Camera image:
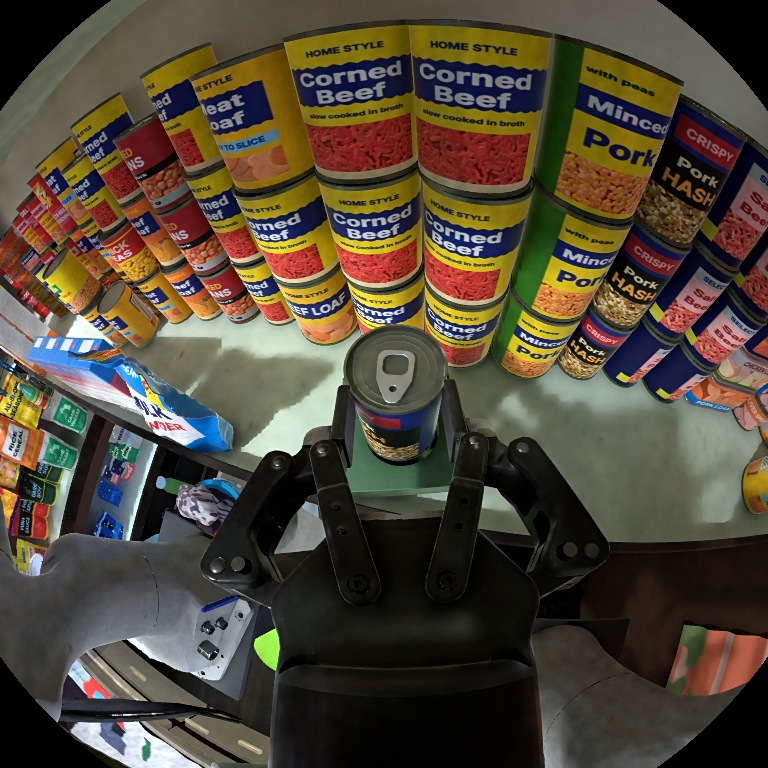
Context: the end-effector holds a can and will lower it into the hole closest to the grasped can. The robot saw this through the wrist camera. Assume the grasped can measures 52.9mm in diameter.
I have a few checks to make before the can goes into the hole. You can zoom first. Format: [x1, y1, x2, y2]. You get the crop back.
[300, 340, 490, 530]
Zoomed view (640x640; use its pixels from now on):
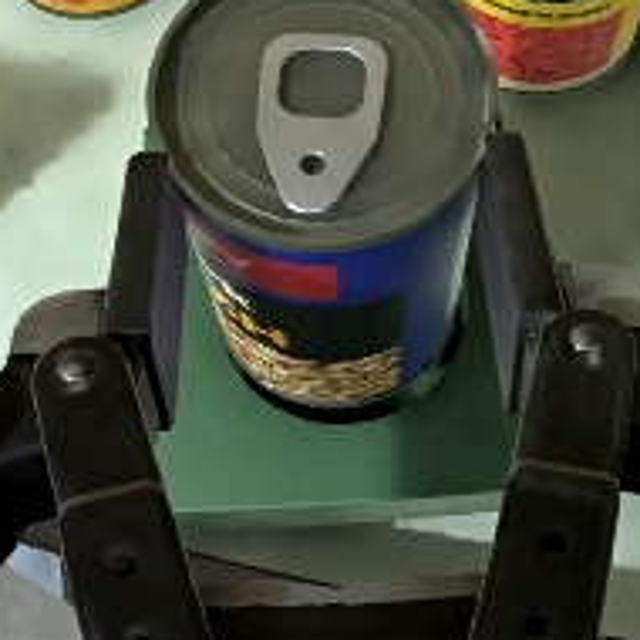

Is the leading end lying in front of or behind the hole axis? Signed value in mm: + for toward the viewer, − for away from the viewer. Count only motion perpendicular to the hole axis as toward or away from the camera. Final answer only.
-0.3

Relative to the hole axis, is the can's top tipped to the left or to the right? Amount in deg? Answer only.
4° right

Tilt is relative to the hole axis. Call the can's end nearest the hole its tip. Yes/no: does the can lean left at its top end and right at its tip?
no

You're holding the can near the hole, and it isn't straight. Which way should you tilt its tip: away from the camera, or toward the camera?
away

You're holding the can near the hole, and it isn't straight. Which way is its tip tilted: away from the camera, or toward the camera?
toward

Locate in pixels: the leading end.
(336, 290)

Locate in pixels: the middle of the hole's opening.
(341, 301)

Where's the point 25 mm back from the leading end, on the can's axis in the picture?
(333, 242)

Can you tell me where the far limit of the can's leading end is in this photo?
(310, 184)

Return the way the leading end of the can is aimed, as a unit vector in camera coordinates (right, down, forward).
[0.07, 0.49, 0.87]

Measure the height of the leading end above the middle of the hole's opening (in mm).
7.3

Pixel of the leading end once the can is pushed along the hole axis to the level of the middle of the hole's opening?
(339, 300)

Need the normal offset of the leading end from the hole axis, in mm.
0.6
